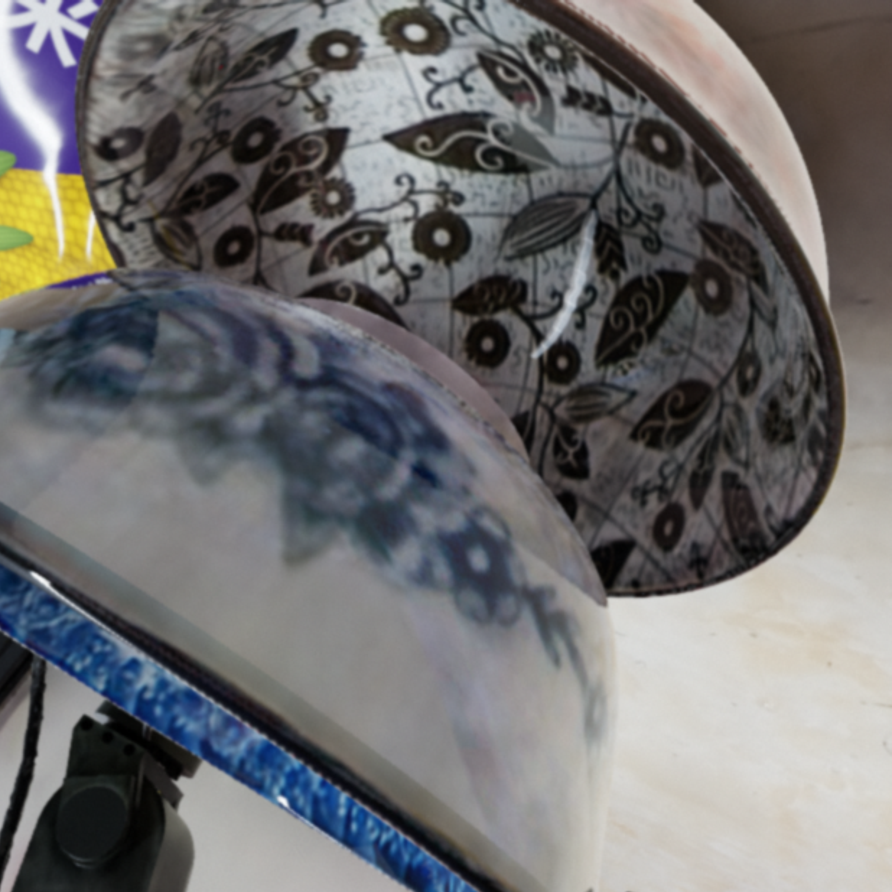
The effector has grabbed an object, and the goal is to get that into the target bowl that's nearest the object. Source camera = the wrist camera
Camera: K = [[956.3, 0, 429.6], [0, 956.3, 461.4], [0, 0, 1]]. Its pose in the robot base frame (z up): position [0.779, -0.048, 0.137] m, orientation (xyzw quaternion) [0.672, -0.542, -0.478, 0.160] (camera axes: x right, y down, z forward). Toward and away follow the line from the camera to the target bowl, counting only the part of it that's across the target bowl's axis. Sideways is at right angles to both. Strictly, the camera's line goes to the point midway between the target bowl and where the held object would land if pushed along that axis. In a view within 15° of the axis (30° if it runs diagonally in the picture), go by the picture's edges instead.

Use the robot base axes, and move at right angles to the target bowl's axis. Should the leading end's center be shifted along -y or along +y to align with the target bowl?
-y

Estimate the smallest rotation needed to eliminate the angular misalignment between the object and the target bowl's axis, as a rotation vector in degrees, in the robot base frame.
[3, 5, 0]

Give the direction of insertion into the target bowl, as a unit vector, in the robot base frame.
[0.00, 0.00, -1.00]

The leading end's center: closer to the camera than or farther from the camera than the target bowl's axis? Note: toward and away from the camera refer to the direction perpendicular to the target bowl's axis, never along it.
farther

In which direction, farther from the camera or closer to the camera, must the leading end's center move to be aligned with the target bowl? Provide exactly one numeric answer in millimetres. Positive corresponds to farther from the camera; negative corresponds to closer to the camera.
-10.8

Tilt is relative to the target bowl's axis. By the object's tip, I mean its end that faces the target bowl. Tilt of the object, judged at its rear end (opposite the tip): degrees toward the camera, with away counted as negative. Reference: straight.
-6°

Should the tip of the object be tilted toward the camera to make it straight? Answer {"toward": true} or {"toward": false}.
{"toward": false}

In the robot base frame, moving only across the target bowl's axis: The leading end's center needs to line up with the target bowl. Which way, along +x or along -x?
+x

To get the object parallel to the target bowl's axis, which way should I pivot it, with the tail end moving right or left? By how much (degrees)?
0°

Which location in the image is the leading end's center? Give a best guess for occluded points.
(394, 408)

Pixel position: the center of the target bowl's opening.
(418, 348)

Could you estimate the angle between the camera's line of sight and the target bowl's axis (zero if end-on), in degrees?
55

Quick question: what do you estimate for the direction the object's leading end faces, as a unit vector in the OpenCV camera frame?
[0.50, -0.77, 0.40]

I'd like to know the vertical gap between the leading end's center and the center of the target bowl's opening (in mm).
4.1

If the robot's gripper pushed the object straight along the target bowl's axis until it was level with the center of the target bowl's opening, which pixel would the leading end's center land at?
(407, 390)
